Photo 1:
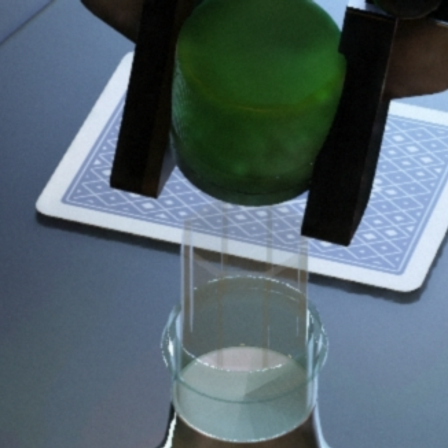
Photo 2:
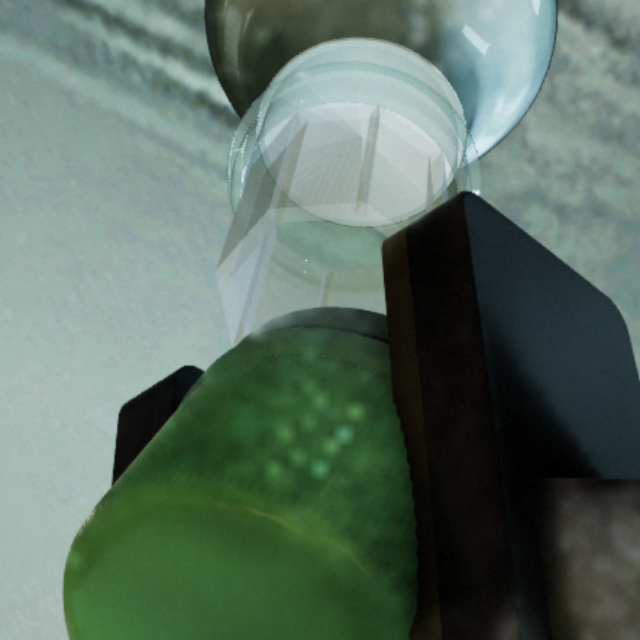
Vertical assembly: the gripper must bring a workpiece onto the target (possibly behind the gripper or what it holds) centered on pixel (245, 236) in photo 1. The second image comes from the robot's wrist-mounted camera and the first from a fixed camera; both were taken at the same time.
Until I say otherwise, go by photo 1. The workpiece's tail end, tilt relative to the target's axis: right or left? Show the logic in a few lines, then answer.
Leading end at (250, 140)
20 mm back along its center line: (260, 59)
If it were straight, that would be at (250, 34)
The difference has a component of 9.9 px right
At about 6.83 px/mm, that's 9.9 / 6.83 = 1.4 mm
Its tail end leans asin(1.4 / 20) = 4° that way, so its leading end points left
Answer: Right
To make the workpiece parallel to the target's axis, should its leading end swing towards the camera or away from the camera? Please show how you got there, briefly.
Leading end at (250, 140)
20 mm back along its center line: (260, 59)
If it were straight, that would be at (250, 34)
The difference has a component of 21.2 px towards the camera
At about 4.1 px/mm, that's 21.2 / 4.1 = 5.2 mm
Its tail end leans asin(5.2 / 20) = 15° that way, so its leading end points away from the camera
Answer: Towards
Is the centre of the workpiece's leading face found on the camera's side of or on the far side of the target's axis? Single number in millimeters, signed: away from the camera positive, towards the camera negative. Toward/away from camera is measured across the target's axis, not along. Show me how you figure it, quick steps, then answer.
Photo 1: leading end at (250, 140), target at (245, 236)
Photo 2: leading end at (359, 449), target at (332, 303)
Let g be the gap along the axis, d the offset away from photo 1's camera, and s the offset to the right in photo 1
s ≈ 0.8 mm
In photo 1 it looks 14.4 mm out along the axis: 0.77 g + 0.64 d = 14.4
In photo 2 it looks 4.0 mm across the axis (right is positive): 0.89 d - 0.45 s = 4.0
Solving: g = 14.6 mm, d = 4.9 mm
Answer: 4.9
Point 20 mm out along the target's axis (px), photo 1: (245, 133)
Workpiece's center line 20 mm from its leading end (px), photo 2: (255, 629)
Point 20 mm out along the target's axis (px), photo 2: (306, 459)
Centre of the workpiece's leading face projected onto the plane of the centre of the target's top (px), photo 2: (372, 337)
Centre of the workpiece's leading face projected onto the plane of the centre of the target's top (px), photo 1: (250, 216)
